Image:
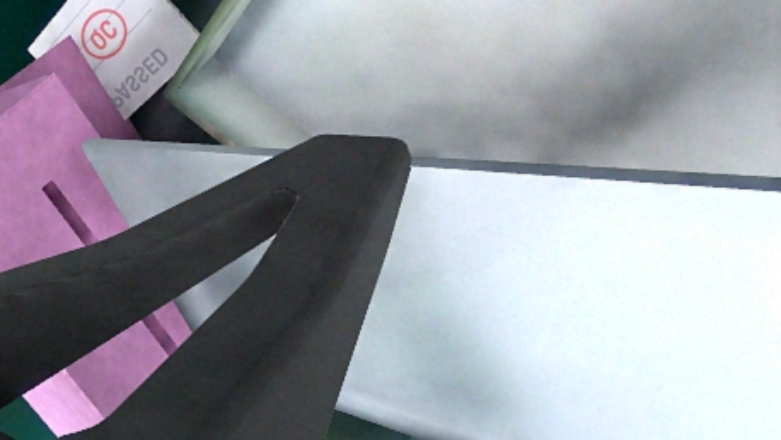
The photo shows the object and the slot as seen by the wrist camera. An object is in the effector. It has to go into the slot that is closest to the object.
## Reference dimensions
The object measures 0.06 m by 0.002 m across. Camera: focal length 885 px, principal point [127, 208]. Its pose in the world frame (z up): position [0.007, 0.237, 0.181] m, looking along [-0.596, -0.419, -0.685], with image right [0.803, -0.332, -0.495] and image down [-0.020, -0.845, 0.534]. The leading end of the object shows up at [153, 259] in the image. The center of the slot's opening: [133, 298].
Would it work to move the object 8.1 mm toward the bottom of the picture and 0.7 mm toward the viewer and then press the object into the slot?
No. Swing the object's tail end 8 degrees toward the top of the picture and 6 degrees toward the viewer, pivoting on its leading end. Then make that move, and slide it straight in.
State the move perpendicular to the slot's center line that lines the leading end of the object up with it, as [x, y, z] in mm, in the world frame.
[-0.3, -6.0, 5.4]
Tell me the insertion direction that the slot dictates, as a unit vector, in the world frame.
[-0.93, -0.22, -0.30]
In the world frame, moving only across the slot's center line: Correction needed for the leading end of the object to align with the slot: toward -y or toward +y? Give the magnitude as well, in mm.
6.0 mm -y
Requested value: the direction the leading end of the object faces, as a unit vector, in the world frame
[-0.95, -0.05, -0.30]
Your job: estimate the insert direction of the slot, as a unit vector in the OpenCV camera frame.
[-0.52, 0.05, 0.85]
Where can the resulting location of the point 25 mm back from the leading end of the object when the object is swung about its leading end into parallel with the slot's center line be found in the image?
[229, 259]
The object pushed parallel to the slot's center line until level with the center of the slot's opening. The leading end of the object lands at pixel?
[137, 259]
